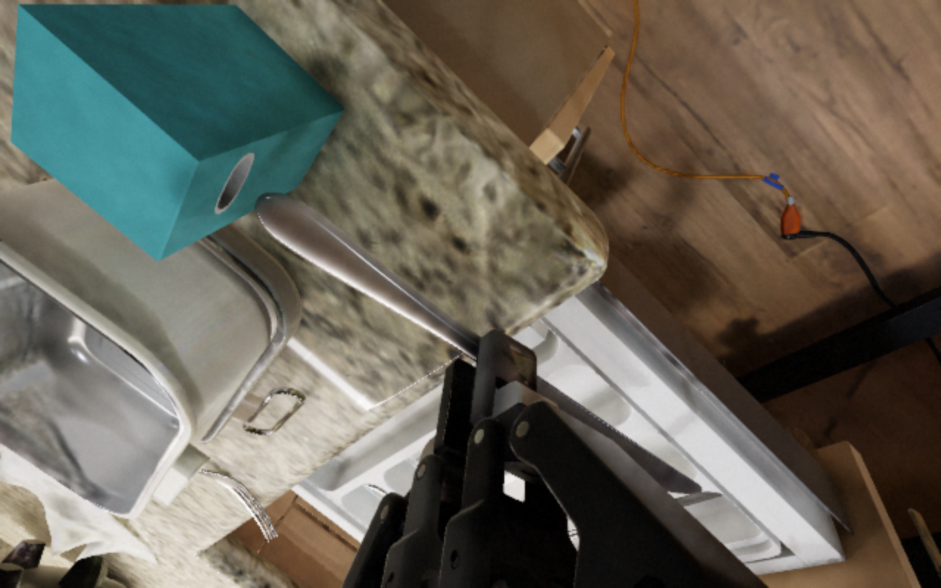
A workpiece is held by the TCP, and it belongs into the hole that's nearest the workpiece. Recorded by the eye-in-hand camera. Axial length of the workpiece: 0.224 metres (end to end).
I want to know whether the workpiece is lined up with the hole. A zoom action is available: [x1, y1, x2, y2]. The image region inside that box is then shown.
[220, 120, 490, 390]
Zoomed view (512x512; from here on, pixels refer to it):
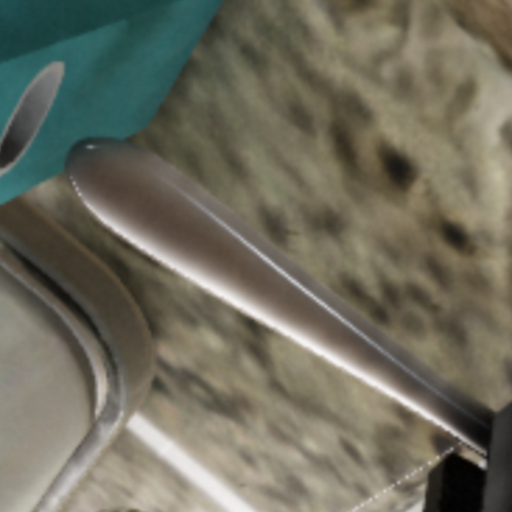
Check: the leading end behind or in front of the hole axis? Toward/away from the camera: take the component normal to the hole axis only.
behind
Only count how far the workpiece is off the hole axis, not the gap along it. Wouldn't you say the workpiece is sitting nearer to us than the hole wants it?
No
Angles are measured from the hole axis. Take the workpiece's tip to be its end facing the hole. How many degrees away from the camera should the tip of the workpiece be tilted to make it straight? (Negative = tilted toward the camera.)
9°
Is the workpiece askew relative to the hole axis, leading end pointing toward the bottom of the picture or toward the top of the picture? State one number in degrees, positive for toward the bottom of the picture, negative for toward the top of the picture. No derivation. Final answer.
+8
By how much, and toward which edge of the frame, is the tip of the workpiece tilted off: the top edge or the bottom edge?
8° toward the bottom edge
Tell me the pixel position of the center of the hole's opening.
(26, 122)
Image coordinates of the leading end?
(69, 149)
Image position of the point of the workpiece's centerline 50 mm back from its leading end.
(322, 322)
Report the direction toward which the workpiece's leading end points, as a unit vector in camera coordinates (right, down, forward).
[-0.76, -0.56, -0.33]
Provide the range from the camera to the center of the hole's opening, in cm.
15.0 cm
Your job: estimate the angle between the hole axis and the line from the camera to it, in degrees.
71 degrees
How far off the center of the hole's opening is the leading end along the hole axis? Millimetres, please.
4.8 mm
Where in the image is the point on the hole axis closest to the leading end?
(51, 144)
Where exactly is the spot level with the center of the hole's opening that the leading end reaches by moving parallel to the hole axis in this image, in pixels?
(45, 128)
